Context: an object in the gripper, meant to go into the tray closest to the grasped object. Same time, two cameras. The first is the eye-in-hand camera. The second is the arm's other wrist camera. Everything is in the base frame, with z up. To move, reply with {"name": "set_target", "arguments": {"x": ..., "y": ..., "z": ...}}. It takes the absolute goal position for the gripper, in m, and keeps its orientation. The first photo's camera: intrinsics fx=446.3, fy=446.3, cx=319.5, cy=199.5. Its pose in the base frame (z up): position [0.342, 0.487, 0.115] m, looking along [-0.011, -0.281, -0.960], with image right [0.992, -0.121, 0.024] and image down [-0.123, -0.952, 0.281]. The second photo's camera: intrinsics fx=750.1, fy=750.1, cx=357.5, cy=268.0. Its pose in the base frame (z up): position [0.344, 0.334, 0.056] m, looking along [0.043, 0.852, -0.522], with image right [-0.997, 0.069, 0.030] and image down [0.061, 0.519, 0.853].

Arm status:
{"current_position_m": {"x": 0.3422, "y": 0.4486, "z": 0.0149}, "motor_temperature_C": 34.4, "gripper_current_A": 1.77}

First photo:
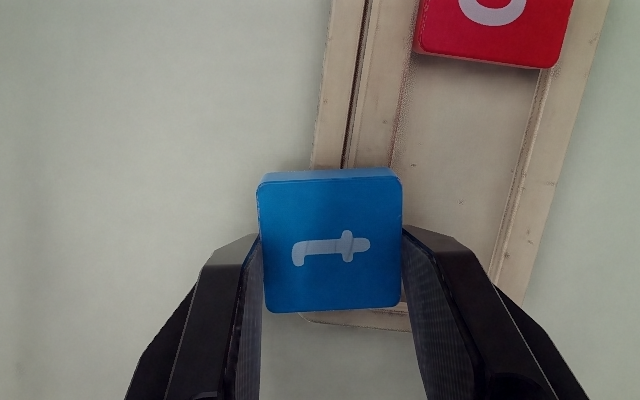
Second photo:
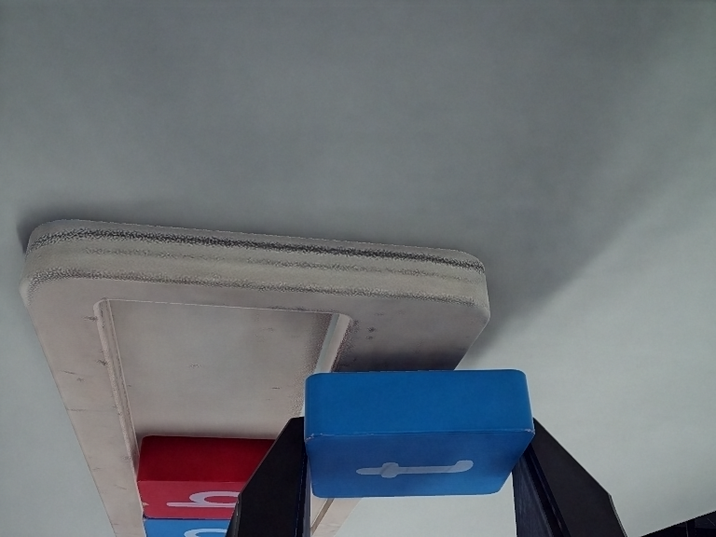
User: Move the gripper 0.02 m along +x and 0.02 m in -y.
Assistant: {"name": "set_target", "arguments": {"x": 0.3622, "y": 0.4286, "z": 0.0149}}
